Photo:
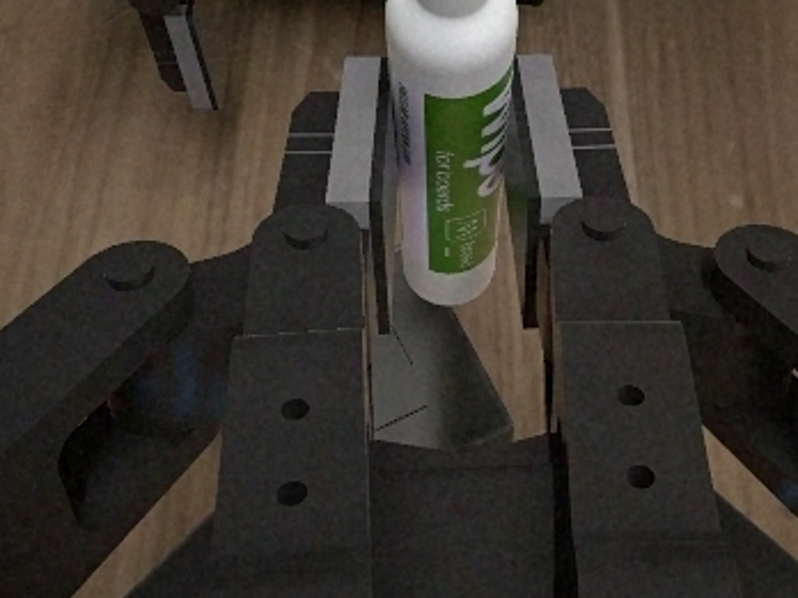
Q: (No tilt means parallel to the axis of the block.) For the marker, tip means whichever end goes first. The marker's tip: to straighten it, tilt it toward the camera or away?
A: Toward, by 13°.

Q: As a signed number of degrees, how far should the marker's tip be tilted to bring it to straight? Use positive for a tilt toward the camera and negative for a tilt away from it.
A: +13°

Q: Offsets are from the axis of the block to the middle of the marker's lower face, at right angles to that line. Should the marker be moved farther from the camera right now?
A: No

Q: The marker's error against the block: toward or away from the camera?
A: Away

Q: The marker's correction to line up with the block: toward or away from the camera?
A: Toward

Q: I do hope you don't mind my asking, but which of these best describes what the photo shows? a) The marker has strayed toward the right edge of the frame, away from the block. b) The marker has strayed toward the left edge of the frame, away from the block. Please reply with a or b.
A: a

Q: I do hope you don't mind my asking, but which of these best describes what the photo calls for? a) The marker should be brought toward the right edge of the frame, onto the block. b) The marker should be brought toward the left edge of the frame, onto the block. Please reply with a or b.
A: b

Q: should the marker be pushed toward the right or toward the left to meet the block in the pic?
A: toward the left
